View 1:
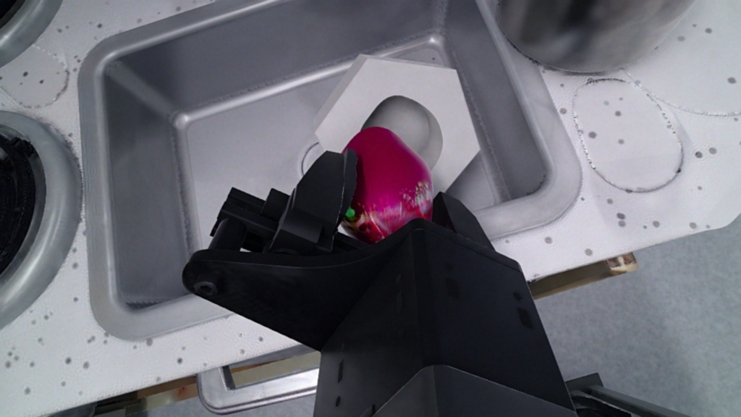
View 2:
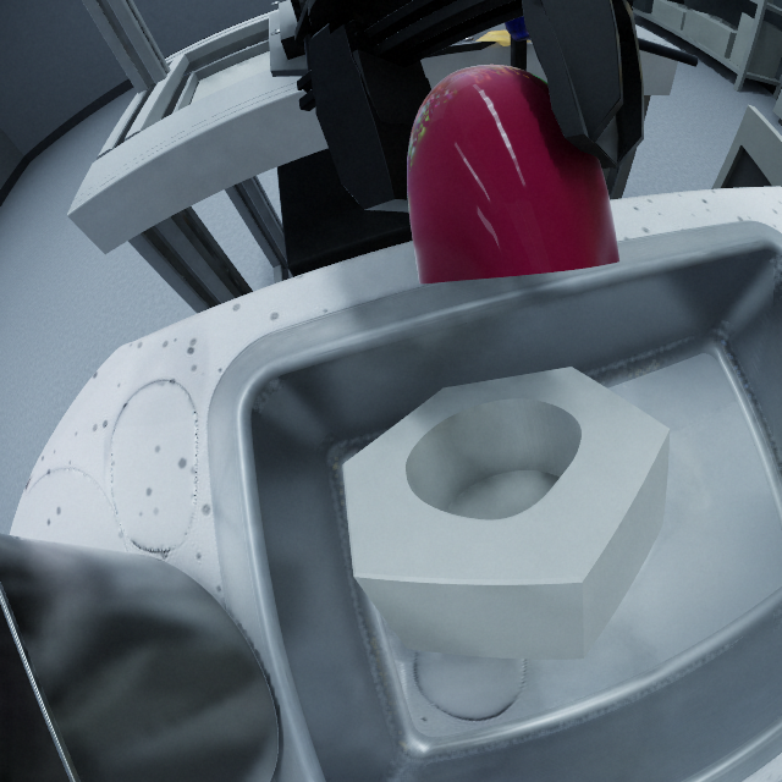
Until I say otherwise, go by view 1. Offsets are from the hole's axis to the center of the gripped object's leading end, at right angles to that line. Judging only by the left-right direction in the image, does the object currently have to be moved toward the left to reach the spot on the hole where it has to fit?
No
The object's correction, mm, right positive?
16.0 mm
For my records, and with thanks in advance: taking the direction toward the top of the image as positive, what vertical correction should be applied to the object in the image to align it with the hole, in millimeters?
+4.0 mm
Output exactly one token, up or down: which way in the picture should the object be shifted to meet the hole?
up
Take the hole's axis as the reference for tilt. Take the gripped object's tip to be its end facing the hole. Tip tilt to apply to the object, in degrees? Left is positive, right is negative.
+8°
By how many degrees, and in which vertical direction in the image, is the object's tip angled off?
10° up
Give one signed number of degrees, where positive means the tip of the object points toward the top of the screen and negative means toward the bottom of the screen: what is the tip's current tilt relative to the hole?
10
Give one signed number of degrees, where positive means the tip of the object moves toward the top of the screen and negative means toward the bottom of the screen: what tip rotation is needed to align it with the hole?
-10
